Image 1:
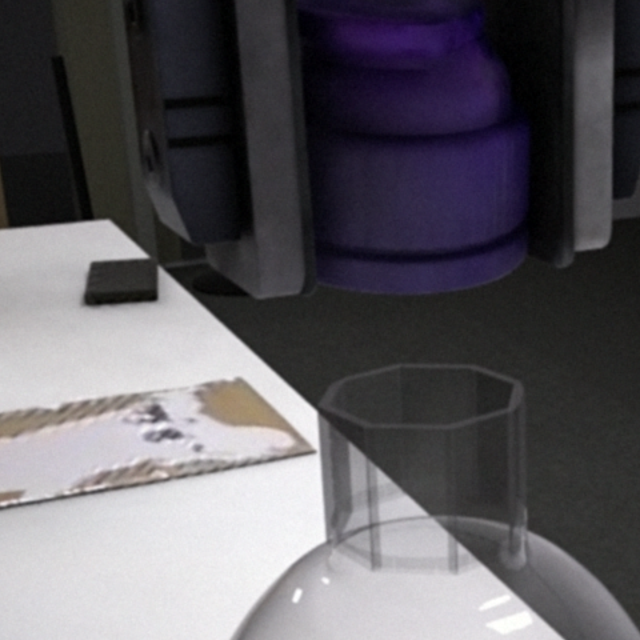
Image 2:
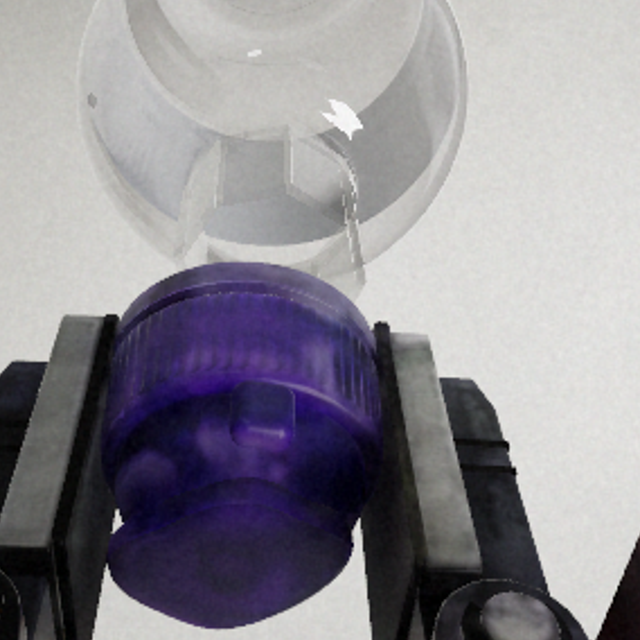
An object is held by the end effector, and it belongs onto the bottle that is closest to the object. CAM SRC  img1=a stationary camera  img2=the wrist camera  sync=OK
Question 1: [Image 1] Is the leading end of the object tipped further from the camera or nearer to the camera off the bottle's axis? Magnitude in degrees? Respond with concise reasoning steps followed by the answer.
If it were straight, the object would be seen about 77° from end-on
It's seen about 70° from end-on
Its rear end leans 77 - 70 = 7° nearer to the camera, so its leading end points further from the camera
So: 7° further
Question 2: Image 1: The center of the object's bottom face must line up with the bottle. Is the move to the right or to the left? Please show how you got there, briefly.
Leading end at [394, 244], bottle at [422, 393]
Gap along the axis ≈ 19.5 mm
Pushed straight on, it lands at [400, 398]
Its miss has a component of 22.1 px to the left
Scale that way ≈ 7.96 px/mm
Offset = 22.1 / 7.96 = 2.8 mm
So: right
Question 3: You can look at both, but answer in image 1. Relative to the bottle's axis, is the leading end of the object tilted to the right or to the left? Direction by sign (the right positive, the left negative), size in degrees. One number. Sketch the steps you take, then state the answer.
Leading end at [394, 244]
20 mm back along its center line: [395, 76]
If it were straight, that would be at [386, 72]
The difference has a component of 8.5 px to the right
At about 8.84 px/mm, that's 8.5 / 8.84 = 1.0 mm
Its rear end leans asin(1.0 / 20) = 3° that way, so its leading end points to the left
So: -3
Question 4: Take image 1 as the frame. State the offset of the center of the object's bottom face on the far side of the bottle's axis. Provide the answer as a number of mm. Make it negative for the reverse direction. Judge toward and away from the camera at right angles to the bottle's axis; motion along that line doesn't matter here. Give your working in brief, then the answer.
Image 1: leading end at [394, 244], bottle at [422, 393]
Image 2: leading end at [244, 361], bottle at [270, 271]
Let g be the gap along the axis, d the offset away from image 1's camera, and s the offset to the right in image 1
s ≈ -2.8 mm
In image 1 it looks 17.9 mm out along the axis: 0.95 g + 0.32 d = 17.9
In image 2 it looks 10.8 mm out along the axis: 0.55 g - 0.76 d + 0.34 s = 10.8
Solving: g = 19.3 mm, d = -1.5 mm
So: -1.5
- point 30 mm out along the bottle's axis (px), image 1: [413, 153]
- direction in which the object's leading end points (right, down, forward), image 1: [-0.05, 0.87, 0.49]
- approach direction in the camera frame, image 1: [0.01, 0.93, 0.37]
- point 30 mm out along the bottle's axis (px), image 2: [270, 419]
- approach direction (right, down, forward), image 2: [0.02, -0.59, 0.81]
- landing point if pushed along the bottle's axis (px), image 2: [247, 272]
